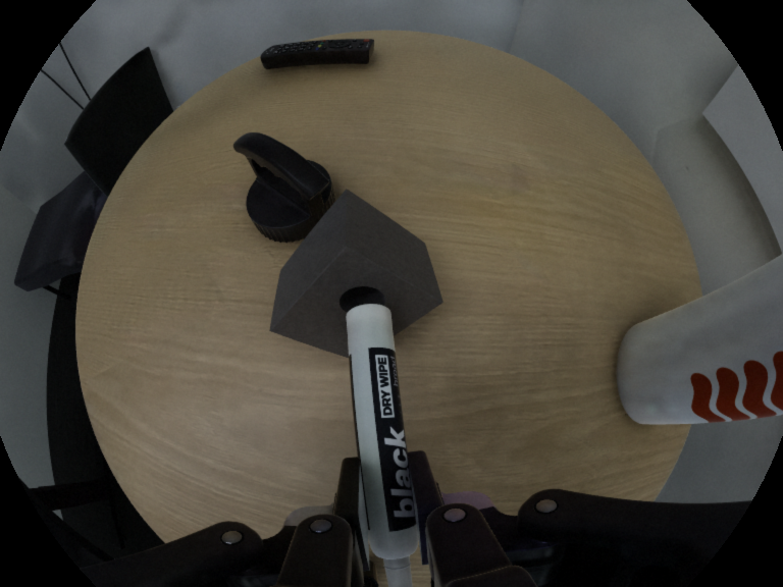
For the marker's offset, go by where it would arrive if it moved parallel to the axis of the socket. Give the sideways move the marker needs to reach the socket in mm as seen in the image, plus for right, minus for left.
-2.2 mm
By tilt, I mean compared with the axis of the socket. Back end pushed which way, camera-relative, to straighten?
Toward the camera.
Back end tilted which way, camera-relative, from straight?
Away from the camera.
